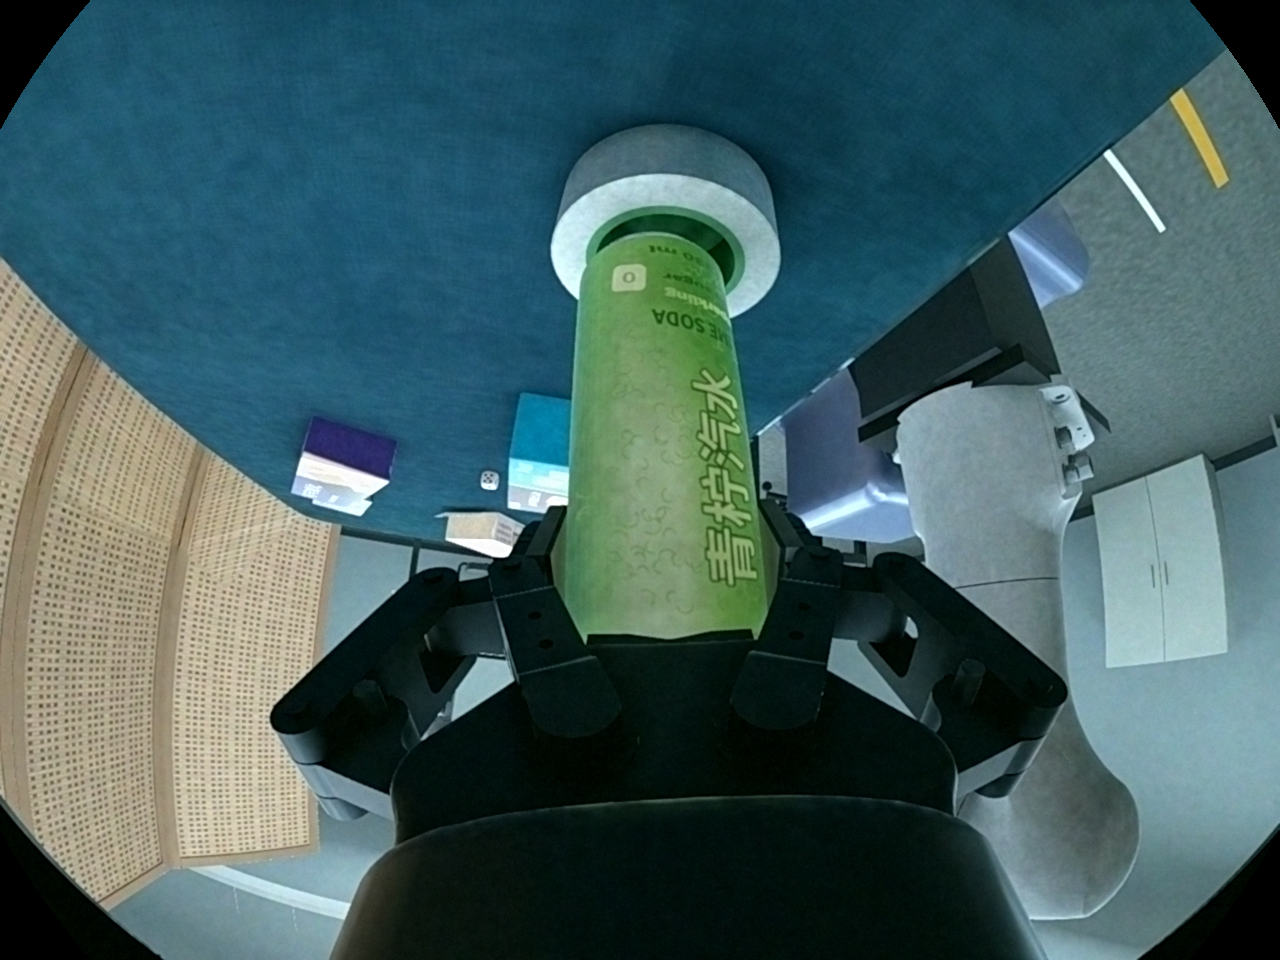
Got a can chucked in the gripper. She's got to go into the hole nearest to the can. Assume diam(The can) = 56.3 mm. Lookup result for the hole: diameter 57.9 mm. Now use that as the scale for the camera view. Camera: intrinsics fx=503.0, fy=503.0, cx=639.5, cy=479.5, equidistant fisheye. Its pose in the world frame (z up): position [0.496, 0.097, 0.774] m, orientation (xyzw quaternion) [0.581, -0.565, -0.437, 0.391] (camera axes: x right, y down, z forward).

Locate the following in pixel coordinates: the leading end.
x=650, y=278

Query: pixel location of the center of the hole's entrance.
x=665, y=264

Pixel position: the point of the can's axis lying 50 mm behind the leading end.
x=655, y=377

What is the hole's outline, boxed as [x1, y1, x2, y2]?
[595, 214, 734, 306]

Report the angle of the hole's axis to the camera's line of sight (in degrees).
47.1°

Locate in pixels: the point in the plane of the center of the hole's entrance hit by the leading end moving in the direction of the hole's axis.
x=652, y=260

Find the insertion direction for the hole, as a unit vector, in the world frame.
[0.00, 0.00, -1.00]

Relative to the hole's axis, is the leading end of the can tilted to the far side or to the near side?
Far side

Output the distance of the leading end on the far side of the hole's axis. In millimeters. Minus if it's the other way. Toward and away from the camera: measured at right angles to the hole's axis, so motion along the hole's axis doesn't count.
-2.0

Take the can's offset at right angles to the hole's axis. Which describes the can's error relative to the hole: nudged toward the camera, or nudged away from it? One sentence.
It's nudged toward the camera.

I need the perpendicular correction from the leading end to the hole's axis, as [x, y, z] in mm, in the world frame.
[-2.2, -5.4, 0.0]

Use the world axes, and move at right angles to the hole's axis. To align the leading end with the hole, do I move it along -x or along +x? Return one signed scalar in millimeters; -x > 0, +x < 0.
2.2

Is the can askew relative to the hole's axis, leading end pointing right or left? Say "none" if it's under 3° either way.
Left
